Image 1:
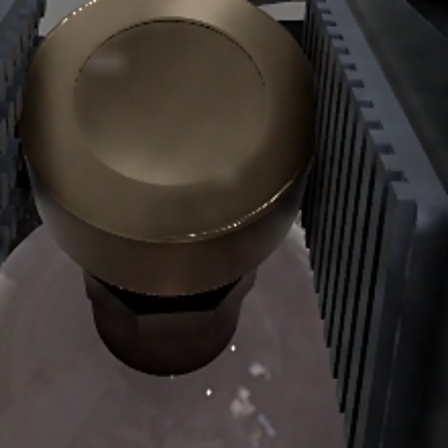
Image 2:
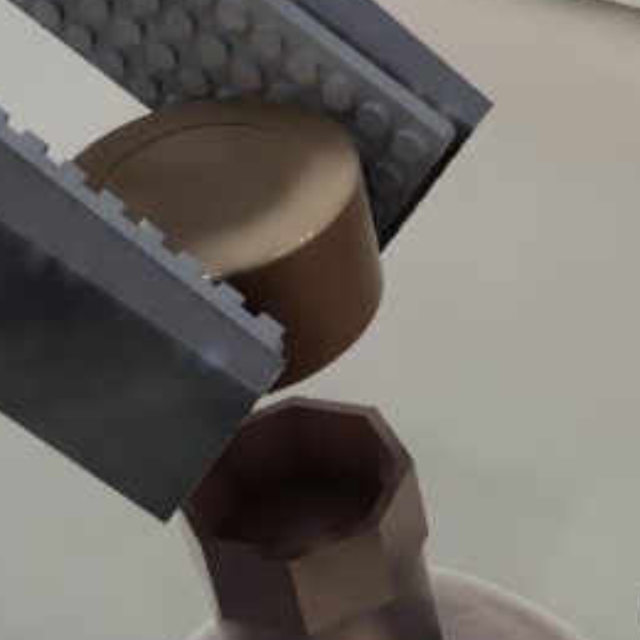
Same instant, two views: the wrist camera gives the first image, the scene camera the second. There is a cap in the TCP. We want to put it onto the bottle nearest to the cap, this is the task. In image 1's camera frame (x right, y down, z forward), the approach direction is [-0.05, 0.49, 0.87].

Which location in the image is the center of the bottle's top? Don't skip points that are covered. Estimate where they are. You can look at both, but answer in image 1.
(170, 228)
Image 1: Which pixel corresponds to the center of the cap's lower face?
(169, 170)
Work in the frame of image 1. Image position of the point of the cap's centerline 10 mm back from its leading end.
(169, 122)
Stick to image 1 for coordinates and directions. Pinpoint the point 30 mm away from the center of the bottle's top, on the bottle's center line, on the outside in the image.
(175, 103)
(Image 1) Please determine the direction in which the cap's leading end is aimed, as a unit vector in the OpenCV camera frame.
[-0.03, 0.49, 0.87]
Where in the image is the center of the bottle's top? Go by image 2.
(290, 475)
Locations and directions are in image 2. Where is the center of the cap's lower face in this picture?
(229, 308)
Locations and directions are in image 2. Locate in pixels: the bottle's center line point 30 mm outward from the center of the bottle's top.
(226, 229)
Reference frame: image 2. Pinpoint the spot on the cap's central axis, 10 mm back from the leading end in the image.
(207, 221)
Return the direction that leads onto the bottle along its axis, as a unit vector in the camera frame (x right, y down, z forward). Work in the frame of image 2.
[0.22, 0.79, 0.57]
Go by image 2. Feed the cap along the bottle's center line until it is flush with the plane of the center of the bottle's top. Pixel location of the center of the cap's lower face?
(272, 468)
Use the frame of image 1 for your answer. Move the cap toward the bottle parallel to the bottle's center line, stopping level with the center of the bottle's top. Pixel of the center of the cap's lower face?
(166, 245)
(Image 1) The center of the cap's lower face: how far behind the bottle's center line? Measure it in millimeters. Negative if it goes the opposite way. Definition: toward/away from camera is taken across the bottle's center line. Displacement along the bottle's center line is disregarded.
-2.3
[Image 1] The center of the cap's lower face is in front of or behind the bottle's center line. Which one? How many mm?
In front, 2.3 mm
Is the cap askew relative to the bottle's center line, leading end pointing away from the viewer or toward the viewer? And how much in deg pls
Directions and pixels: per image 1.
0.0 deg
